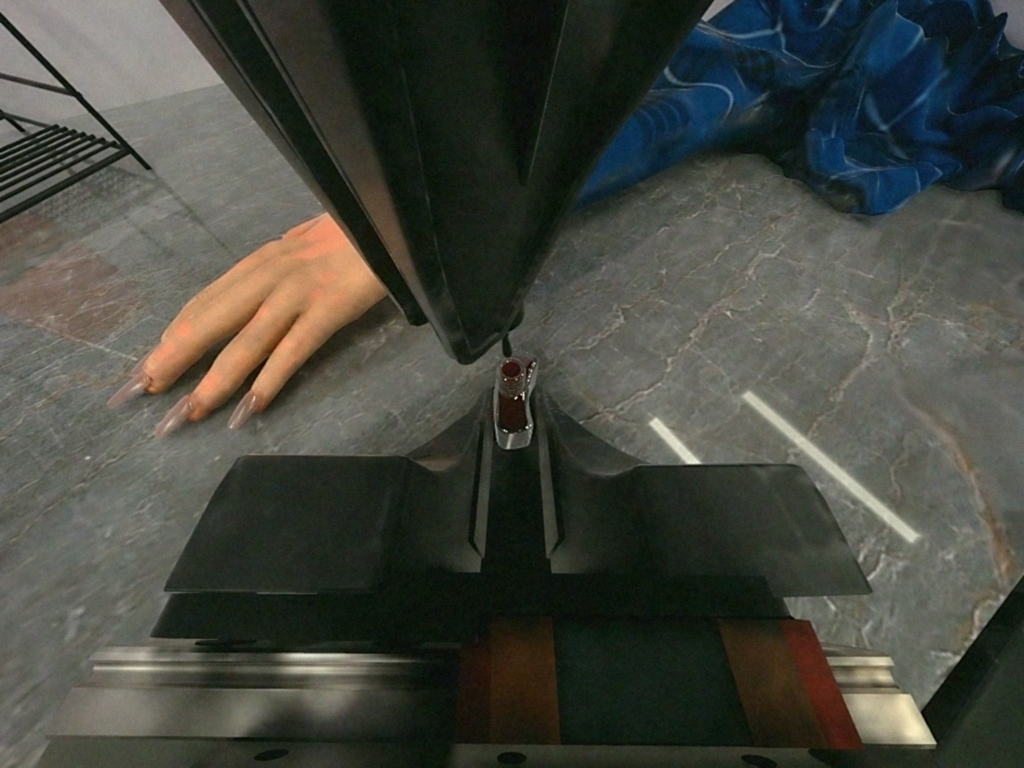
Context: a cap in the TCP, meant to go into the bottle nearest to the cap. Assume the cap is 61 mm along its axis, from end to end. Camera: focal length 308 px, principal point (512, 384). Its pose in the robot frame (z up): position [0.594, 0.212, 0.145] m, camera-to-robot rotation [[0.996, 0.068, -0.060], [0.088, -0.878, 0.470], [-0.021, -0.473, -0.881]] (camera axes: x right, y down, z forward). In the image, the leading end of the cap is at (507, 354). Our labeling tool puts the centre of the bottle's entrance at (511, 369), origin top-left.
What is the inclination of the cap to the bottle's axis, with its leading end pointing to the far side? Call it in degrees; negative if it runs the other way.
4

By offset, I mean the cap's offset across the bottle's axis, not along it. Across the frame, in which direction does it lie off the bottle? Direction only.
left

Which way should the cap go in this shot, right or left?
It should go right.

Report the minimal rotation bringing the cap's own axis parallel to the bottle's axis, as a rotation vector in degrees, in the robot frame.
[-4, 3, 0]

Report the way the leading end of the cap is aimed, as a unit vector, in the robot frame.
[0.06, 0.07, -1.00]

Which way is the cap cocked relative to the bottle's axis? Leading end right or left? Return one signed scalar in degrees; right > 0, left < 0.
4

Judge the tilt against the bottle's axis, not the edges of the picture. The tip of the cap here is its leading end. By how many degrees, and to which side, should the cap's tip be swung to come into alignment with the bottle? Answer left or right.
4 degrees, left

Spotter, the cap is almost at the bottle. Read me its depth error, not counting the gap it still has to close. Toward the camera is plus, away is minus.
-1.2 mm

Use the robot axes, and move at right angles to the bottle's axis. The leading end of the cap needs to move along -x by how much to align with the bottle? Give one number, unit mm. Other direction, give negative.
-1.2

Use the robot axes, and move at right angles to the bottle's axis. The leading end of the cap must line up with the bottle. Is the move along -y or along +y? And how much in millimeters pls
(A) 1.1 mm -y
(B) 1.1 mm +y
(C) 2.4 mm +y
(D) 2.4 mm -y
A
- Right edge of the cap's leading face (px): (513, 353)
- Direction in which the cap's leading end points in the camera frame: [0.09, 0.41, 0.91]
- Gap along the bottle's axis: 8.8 mm
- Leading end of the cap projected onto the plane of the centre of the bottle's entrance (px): (508, 366)
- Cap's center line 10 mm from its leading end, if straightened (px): (506, 338)
